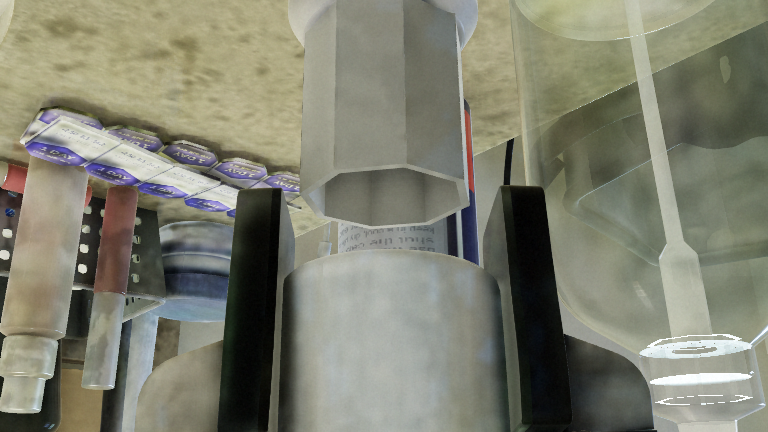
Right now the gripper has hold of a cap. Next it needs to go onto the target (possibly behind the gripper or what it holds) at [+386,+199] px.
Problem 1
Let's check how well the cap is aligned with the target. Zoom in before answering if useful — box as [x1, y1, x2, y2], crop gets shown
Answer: [230, 12, 650, 432]
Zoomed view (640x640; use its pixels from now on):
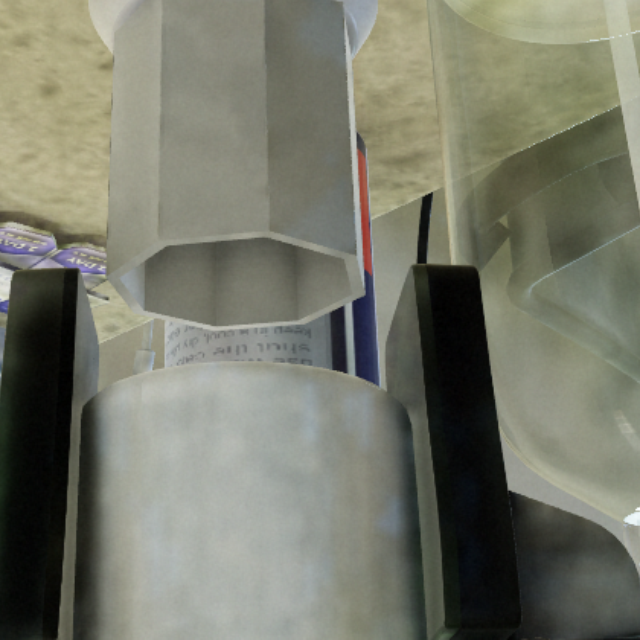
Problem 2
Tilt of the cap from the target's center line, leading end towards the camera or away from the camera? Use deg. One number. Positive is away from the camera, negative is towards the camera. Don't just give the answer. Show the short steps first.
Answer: Leading end at [243, 413]
20 mm back along its center line: [245, 604]
If it were straight, that would be at [246, 606]
The difference has a component of 1.3 px towards the camera
At about 1.03 px/mm, that's 1.3 / 1.03 = 1.3 mm
Its back end leans asin(1.3 / 20) = 4° that way, so its leading end points away from the camera
So: 4
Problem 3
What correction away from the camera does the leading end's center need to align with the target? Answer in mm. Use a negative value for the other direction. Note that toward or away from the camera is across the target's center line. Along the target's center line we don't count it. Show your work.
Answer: Leading end at [243, 413], target at [238, 286]
Gap along the axis ≈ 15.7 mm
Pushed straight on, it lands at [241, 278]
Its miss has a component of 7.3 px towards the camera
Scale that way ≈ 3.38 px/mm
Offset = 7.3 / 3.38 = 2.2 mm
So: 2.2
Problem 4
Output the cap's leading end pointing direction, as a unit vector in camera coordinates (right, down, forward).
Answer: [0.00, -0.91, 0.42]
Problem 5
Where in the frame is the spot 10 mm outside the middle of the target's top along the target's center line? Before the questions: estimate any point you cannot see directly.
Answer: [239, 369]
